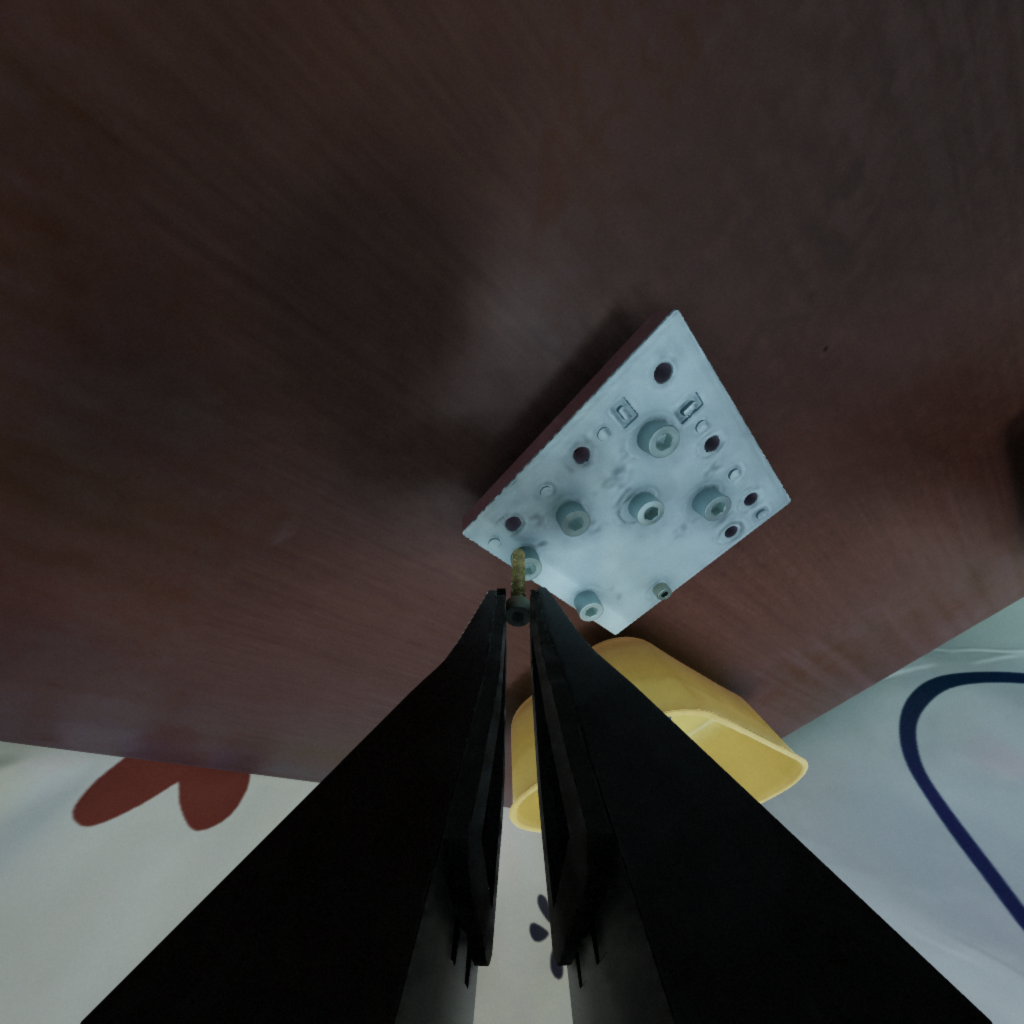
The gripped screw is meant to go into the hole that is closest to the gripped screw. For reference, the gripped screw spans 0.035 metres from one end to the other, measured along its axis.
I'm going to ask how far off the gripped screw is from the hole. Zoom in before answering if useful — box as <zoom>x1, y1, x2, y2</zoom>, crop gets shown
<zoom>460, 480, 590, 610</zoom>
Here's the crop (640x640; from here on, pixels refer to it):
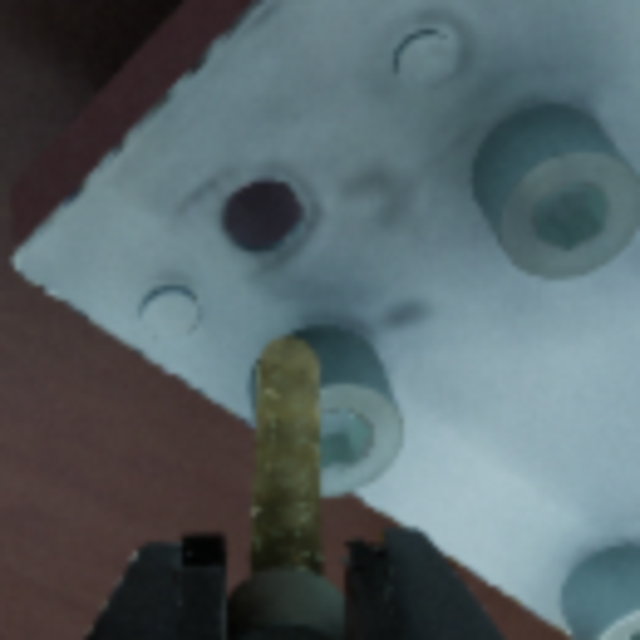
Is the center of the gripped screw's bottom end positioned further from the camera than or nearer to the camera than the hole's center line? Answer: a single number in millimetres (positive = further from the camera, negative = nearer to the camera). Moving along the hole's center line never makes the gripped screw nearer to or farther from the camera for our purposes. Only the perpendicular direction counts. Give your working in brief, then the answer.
Leading end at (288, 354), hole at (262, 215)
Gap along the axis ≈ 10.4 mm
Pushed straight in, it lands at (268, 284)
Its miss has a component of 67.0 px further from the camera
Scale that way ≈ 9.67 px/mm
Offset = 67.0 / 9.67 = 6.9 mm
So: 6.9
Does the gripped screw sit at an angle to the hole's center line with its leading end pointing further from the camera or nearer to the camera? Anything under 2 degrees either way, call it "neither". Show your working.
Leading end at (288, 354)
30 mm back along its center line: (286, 615)
If it were straight, that would be at (368, 629)
The difference has a component of 30.9 px nearer to the camera
At about 11.05 px/mm, that's 30.9 / 11.05 = 2.8 mm
Its back end leans asin(2.8 / 30) = 5° that way, so its leading end points further from the camera
So: Further
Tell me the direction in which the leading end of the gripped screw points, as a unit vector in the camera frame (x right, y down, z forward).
[0.02, -0.44, 0.90]
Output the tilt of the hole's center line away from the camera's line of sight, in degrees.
33 degrees
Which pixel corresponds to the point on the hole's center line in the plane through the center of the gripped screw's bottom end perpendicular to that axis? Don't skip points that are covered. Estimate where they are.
(283, 283)
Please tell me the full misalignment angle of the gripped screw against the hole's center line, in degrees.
11 degrees
